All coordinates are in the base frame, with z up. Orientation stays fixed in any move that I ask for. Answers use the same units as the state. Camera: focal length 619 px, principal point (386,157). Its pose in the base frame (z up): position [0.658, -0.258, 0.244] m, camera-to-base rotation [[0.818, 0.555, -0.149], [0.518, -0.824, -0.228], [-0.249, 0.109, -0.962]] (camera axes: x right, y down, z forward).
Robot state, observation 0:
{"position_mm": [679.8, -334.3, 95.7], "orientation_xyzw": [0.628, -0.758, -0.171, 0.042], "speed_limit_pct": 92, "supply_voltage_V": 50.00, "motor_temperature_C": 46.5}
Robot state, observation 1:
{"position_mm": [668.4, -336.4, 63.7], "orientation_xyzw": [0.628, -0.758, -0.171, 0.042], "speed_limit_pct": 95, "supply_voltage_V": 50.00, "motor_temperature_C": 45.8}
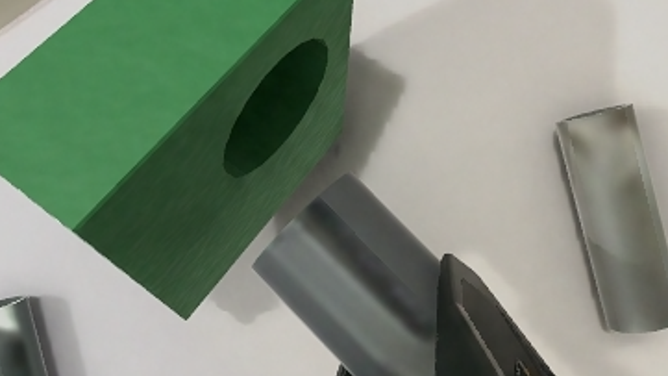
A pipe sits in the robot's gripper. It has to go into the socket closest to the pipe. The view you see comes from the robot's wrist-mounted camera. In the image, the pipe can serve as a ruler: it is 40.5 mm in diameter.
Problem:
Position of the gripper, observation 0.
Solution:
[679.8, -334.3, 95.7]
